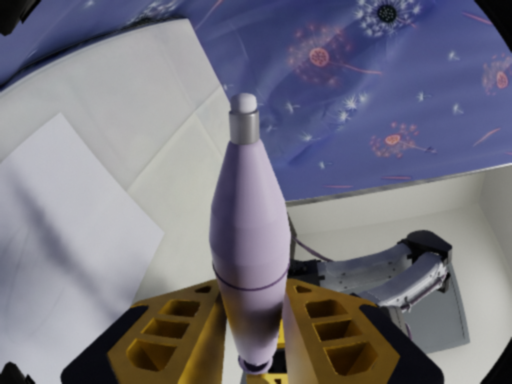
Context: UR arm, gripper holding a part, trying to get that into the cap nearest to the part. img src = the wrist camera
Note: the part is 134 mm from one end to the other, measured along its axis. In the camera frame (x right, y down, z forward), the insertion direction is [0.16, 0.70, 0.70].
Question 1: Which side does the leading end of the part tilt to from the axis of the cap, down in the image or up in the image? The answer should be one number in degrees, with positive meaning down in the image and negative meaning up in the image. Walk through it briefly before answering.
Leading end at (256,353)
50 mm back along its center line: (254,318)
If it were straight, that would be at (237,339)
The difference has a component of 21.4 px up in the image
At about 2.31 px/mm, that's 21.4 / 2.31 = 9.3 mm
Its back end leans asin(9.3 / 50) = 11° that way, so its leading end points down in the image
So: 11

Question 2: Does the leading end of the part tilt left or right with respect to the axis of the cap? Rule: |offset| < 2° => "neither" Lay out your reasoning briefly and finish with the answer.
Leading end at (256,353)
50 mm back along its center line: (254,318)
If it were straight, that would be at (237,339)
The difference has a component of 16.1 px right
At about 2.45 px/mm, that's 16.1 / 2.45 = 6.6 mm
Its back end leans asin(6.6 / 50) = 8° that way, so its leading end points left
So: Left

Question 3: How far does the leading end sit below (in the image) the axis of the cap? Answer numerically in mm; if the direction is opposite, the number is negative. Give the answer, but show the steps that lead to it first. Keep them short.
Leading end at (256,353), cap at (253,358)
Gap along the axis ≈ 15.5 mm
Pushed straight in, it lands at (260,355)
Its miss has a component of 3.1 px up in the image
Scale that way ≈ 1.45 px/mm
Offset = 3.1 / 1.45 = 2.1 mm
So: -2.1
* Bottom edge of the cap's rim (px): (253,372)
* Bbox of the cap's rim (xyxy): [239, 345, 268, 371]
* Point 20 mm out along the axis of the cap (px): (248,355)
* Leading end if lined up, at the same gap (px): (249,356)
